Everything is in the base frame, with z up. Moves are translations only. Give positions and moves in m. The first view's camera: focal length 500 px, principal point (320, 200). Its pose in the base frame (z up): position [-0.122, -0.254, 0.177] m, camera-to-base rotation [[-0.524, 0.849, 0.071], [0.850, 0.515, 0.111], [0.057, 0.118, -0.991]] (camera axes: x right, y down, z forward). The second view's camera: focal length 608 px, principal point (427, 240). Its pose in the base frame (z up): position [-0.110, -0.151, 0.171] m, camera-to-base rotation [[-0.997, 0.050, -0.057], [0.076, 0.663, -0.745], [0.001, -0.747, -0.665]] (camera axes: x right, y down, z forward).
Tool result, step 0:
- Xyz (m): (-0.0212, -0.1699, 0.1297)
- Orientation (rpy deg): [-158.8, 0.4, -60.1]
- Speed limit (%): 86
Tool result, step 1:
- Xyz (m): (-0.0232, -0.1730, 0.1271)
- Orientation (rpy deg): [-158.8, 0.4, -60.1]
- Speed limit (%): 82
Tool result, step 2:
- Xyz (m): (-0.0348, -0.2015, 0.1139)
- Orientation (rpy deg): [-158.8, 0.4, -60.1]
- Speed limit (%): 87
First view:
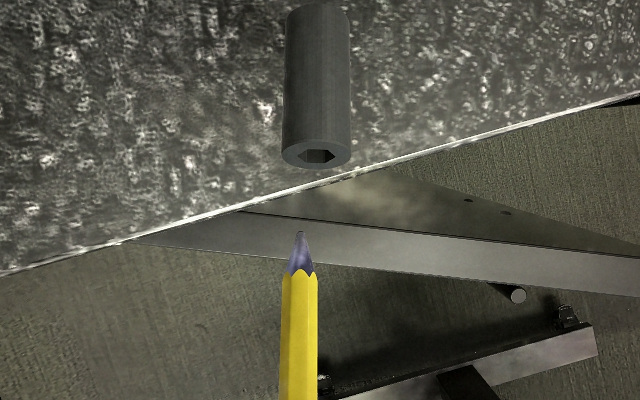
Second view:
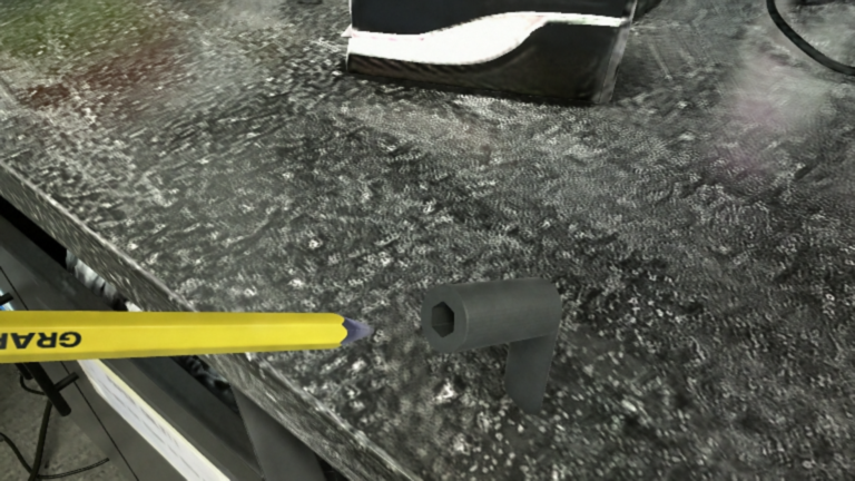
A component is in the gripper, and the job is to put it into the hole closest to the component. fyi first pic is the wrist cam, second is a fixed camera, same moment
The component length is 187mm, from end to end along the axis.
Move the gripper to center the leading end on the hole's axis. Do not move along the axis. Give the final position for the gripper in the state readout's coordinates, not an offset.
(-0.0377, -0.1994, 0.1170)

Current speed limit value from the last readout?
87%

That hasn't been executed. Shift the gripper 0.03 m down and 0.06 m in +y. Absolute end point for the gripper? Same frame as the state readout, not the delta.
(-0.0348, -0.1415, 0.0839)

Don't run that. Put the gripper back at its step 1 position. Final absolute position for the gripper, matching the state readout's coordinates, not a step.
(-0.0232, -0.1730, 0.1271)
